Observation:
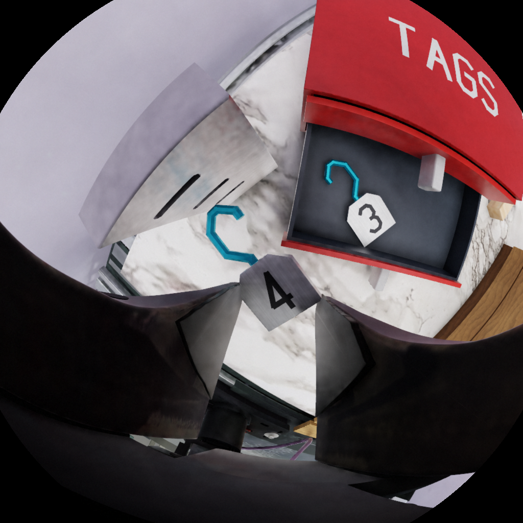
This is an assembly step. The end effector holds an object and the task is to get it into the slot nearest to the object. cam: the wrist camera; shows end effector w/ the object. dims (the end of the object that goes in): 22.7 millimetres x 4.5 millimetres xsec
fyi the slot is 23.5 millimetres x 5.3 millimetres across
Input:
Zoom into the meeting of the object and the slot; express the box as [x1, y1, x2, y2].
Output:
[130, 120, 370, 360]
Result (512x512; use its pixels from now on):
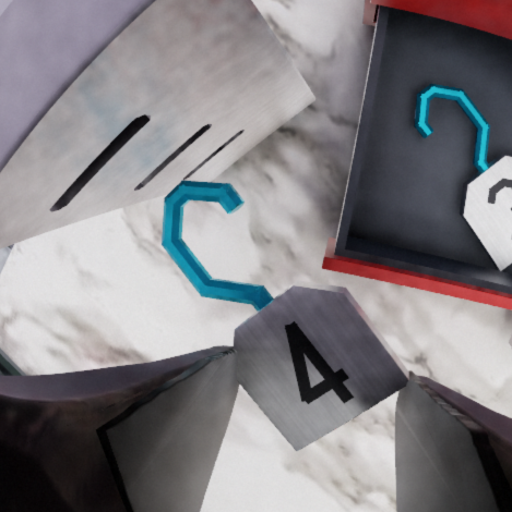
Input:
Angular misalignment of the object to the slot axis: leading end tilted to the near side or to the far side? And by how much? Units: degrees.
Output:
Far side, 7.7°
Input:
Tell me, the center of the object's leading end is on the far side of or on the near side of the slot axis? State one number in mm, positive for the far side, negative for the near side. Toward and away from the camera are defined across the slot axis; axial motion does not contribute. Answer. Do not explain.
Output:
+6.8
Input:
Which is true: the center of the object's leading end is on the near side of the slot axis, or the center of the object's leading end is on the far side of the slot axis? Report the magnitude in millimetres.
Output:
Far side, 6.8 mm
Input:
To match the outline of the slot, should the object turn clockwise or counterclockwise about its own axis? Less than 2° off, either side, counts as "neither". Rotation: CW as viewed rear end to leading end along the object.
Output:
neither
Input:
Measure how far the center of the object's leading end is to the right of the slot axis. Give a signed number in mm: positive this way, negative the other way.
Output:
-3.8
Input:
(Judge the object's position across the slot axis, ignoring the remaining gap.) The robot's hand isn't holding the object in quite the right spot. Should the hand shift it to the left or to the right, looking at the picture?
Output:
It should shift it to the right.
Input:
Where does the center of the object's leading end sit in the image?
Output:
(174, 188)
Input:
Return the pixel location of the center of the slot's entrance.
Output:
(171, 157)
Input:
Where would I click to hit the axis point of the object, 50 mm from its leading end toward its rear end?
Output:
(304, 354)
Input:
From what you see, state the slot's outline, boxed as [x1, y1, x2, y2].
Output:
[131, 123, 213, 191]
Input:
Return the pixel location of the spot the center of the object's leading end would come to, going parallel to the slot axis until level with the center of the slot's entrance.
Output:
(162, 172)
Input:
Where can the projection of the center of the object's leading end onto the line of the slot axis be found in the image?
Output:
(184, 174)
